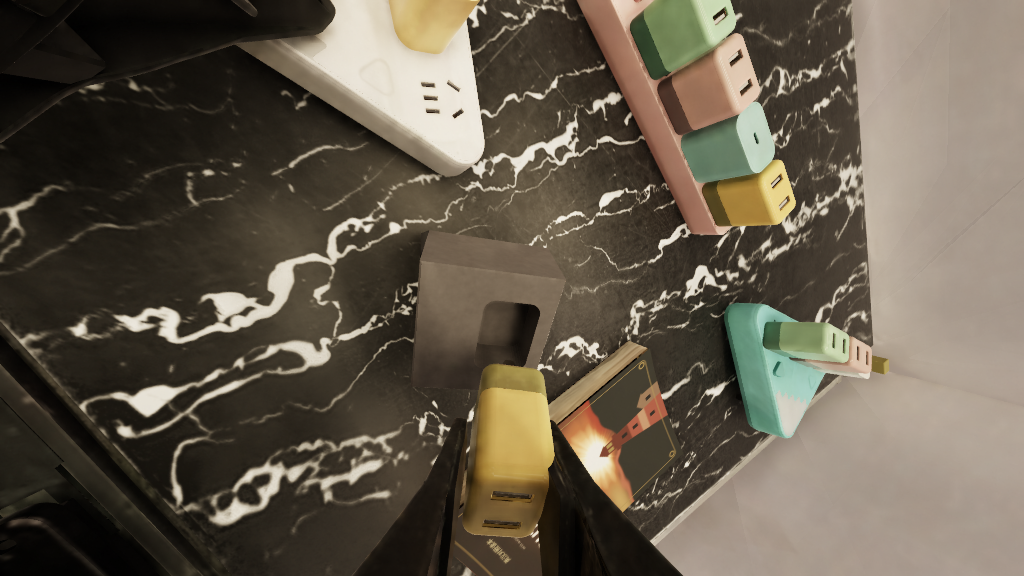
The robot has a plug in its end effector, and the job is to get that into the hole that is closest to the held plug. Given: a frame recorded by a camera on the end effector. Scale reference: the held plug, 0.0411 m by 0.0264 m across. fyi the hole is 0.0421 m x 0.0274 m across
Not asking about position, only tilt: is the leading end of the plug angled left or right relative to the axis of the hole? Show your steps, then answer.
Leading end at (506, 370)
50 mm back along its center line: (506, 474)
If it were straight, that would be at (521, 472)
The difference has a component of 14.9 px left
At about 2.82 px/mm, that's 14.9 / 2.82 = 5.3 mm
Its rear end leans asin(5.3 / 50) = 6° that way, so its leading end points right
Final answer: Right
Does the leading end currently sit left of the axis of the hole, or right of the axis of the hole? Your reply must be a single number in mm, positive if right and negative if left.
-2.2
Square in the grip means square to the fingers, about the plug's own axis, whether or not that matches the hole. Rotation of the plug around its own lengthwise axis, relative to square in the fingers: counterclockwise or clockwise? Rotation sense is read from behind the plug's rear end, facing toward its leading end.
Clockwise
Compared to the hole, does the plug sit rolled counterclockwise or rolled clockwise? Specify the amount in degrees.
1° counterclockwise
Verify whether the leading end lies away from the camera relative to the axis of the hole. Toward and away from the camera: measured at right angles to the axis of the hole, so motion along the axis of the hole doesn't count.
Yes
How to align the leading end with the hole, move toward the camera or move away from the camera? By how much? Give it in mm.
13.2 mm toward
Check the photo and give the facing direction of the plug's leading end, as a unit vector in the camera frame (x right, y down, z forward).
[-0.02, -0.51, 0.86]
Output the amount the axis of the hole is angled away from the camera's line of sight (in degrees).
39
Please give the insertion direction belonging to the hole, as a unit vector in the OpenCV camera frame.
[-0.12, -0.49, 0.86]
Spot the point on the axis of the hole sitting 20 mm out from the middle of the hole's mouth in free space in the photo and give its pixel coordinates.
(510, 367)
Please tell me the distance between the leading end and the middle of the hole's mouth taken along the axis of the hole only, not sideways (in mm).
8.4
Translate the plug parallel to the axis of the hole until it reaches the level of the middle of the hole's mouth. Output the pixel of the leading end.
(504, 358)
